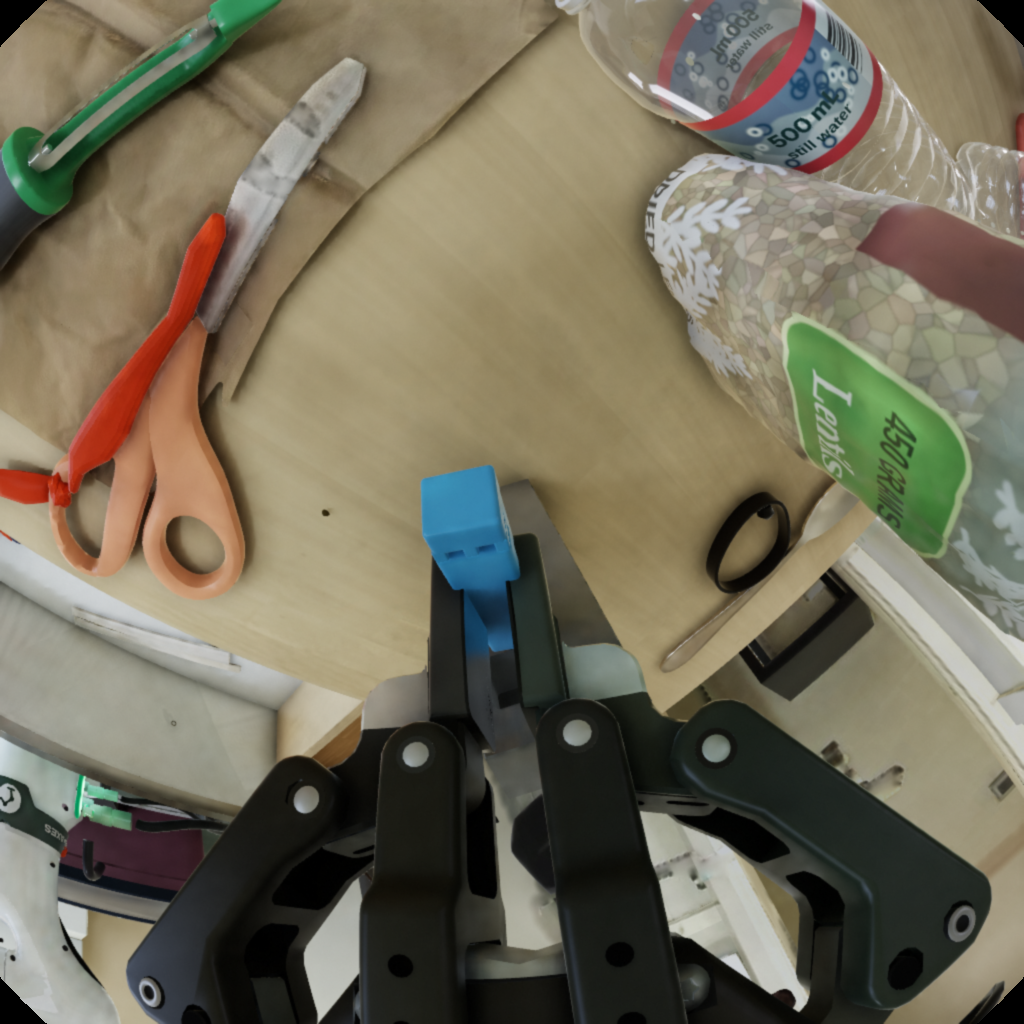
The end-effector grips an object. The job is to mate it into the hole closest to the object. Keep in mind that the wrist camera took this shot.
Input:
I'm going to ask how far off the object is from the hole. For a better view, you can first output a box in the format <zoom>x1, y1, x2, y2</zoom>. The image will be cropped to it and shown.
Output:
<zoom>360, 450, 720, 810</zoom>
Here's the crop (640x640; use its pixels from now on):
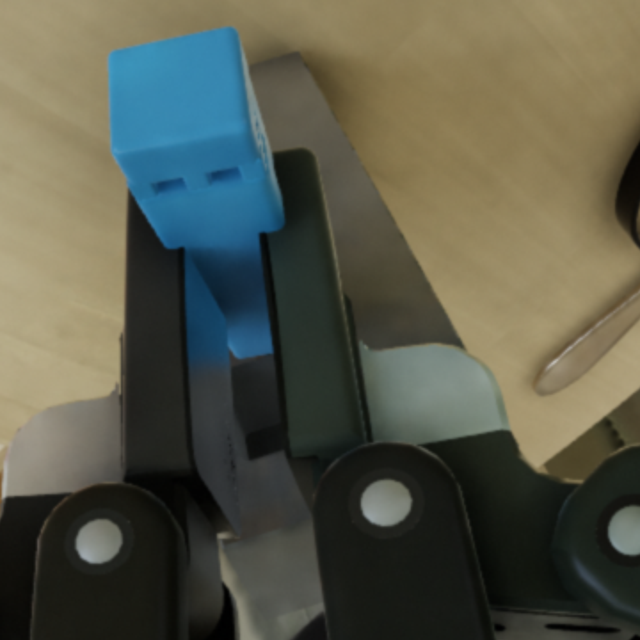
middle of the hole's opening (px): (285, 397)
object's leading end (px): (273, 318)
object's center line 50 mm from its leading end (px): (202, 151)
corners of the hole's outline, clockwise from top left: (214, 372), (325, 336), (361, 423), (241, 463)
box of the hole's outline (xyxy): [214, 336, 361, 463]
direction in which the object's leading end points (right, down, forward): [0.14, 0.53, 0.84]
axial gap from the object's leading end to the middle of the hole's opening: 3 mm
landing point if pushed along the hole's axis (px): (277, 331)

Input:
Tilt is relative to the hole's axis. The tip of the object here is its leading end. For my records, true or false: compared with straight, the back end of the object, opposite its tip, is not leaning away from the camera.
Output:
True

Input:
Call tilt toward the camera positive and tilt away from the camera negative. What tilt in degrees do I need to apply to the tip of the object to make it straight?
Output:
+19°

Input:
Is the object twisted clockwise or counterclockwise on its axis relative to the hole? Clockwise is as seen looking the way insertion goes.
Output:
clockwise

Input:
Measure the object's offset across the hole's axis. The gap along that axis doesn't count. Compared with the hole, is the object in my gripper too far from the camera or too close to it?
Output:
It's too far from the camera.

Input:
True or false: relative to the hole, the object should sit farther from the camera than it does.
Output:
False
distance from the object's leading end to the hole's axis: 12 mm
